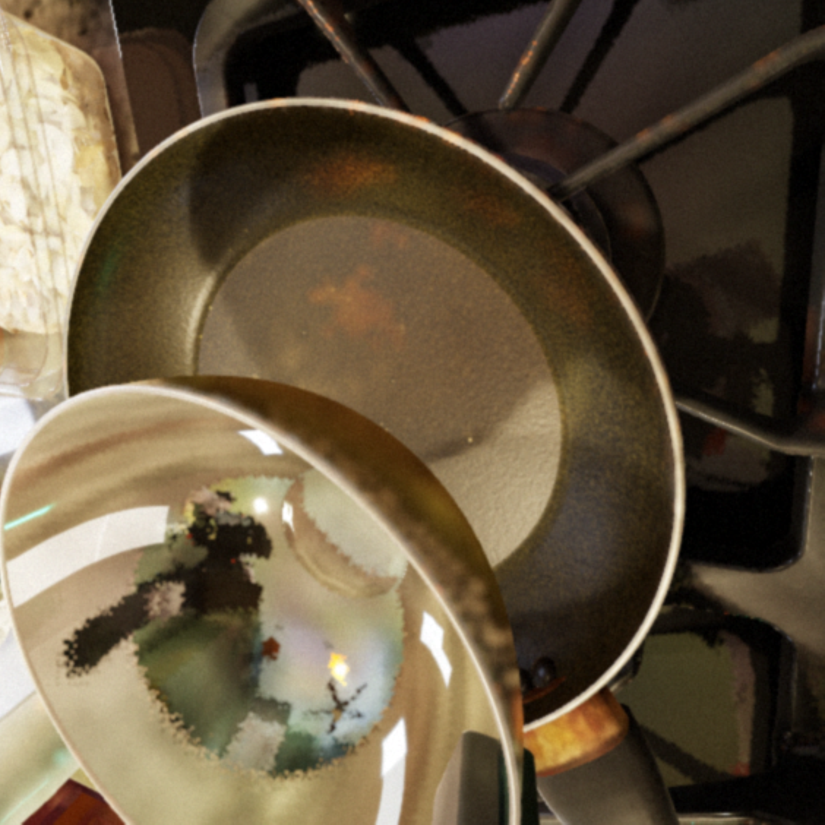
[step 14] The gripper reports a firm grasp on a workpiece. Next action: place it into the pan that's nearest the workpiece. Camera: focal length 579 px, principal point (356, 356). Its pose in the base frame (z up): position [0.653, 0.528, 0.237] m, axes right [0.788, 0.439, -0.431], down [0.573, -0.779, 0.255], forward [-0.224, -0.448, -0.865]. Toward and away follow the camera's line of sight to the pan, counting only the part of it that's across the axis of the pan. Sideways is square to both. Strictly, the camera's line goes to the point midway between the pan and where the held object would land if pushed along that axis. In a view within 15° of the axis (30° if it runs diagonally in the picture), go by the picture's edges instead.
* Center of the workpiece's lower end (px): (342, 532)
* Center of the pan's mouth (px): (303, 459)
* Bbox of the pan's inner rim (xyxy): [72, 108, 675, 742]
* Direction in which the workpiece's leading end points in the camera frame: [0.45, -0.25, 0.86]
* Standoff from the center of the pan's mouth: 10.2 mm
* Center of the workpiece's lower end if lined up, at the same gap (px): (285, 474)
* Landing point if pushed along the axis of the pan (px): (358, 515)
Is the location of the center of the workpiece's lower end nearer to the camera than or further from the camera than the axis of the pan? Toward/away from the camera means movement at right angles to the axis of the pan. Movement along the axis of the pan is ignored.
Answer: Nearer
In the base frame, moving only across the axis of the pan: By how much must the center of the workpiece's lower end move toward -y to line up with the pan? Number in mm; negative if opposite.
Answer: -3.3
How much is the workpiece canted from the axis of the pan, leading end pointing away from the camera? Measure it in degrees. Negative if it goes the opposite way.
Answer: -1
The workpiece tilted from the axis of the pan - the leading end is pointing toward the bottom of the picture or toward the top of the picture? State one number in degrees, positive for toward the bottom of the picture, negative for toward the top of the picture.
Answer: 1
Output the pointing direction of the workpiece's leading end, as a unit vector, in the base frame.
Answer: [0.02, 0.01, -1.00]
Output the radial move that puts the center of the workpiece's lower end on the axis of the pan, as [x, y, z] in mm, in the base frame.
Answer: [-23.0, 3.3, 0.0]
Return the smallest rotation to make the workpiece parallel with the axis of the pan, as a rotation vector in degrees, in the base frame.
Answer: [-1, 1, 0]
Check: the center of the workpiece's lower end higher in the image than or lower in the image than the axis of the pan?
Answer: Lower
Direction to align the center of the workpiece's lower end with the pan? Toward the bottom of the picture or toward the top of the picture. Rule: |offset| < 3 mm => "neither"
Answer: Up
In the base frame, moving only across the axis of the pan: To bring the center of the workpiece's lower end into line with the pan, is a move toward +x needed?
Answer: No
